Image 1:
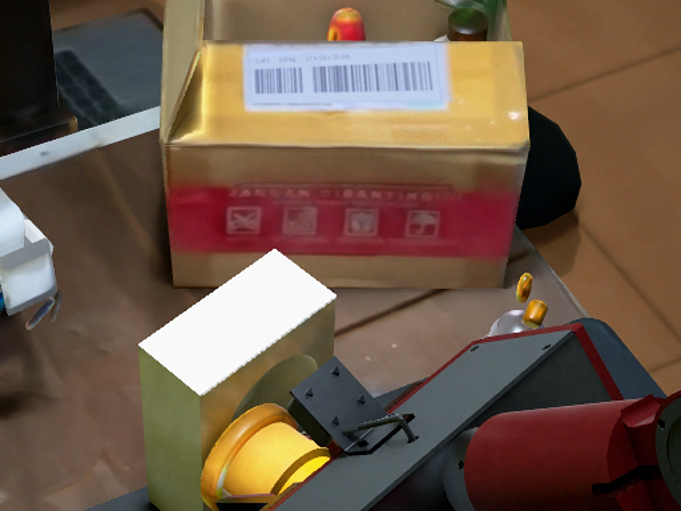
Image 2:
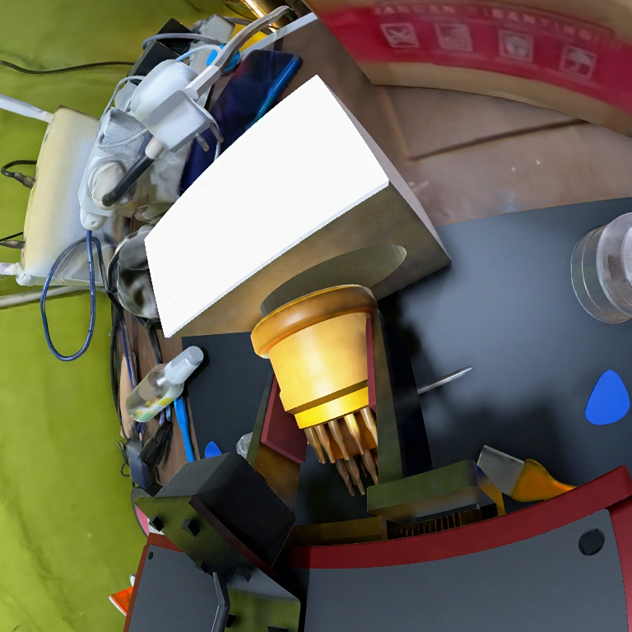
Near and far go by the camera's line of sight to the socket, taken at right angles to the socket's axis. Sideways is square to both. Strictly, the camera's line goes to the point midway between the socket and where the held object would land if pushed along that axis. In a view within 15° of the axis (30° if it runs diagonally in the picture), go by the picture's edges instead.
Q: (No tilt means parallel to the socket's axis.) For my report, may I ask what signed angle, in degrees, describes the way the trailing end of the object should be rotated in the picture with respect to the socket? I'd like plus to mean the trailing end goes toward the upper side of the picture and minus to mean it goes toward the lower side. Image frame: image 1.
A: -3°

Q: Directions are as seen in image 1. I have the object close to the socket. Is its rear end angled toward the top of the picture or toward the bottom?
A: Top

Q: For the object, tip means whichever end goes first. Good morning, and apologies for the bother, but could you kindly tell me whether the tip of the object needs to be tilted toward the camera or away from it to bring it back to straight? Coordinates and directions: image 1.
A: Toward

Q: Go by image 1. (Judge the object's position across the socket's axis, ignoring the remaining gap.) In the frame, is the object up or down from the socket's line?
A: It's down from the line in the frame.

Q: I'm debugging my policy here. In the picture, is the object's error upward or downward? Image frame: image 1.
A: Downward

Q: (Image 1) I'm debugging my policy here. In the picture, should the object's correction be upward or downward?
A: Upward
